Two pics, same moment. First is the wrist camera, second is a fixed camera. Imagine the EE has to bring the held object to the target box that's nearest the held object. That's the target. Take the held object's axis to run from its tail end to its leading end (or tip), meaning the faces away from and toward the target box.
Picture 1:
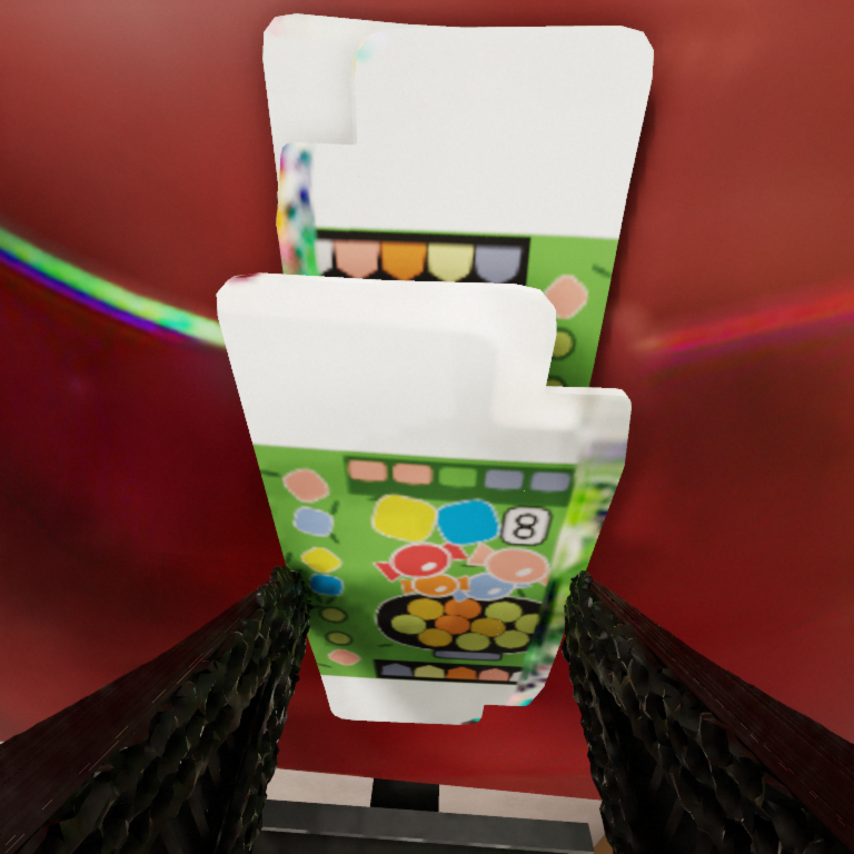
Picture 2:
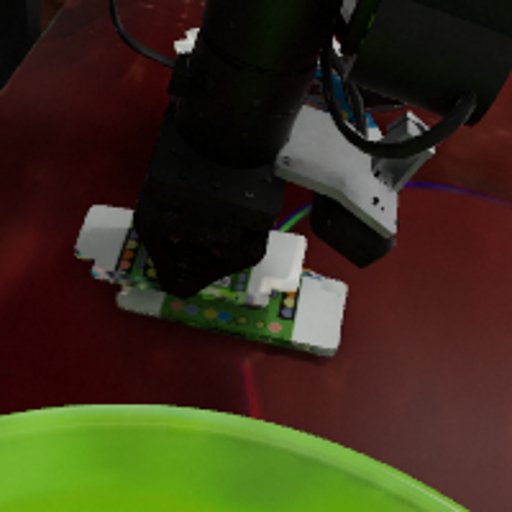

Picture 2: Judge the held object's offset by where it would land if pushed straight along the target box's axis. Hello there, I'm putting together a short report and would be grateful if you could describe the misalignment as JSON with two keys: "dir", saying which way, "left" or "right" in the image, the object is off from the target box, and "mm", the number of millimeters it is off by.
{"dir": "left", "mm": 29.9}
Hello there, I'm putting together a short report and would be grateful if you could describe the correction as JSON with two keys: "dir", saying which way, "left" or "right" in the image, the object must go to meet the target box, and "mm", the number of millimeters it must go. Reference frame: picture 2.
{"dir": "right", "mm": 29.9}
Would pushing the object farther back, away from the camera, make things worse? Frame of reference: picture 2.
Yes
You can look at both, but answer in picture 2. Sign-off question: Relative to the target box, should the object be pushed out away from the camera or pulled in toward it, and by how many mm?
In toward the camera, 1.4 mm
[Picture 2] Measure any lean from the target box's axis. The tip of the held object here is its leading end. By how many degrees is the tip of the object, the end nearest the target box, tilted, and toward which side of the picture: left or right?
4.6° to the right
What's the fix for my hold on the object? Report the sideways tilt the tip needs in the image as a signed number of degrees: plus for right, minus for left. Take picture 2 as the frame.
-4.6°
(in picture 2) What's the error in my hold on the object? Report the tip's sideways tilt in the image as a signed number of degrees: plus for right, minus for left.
4.6°
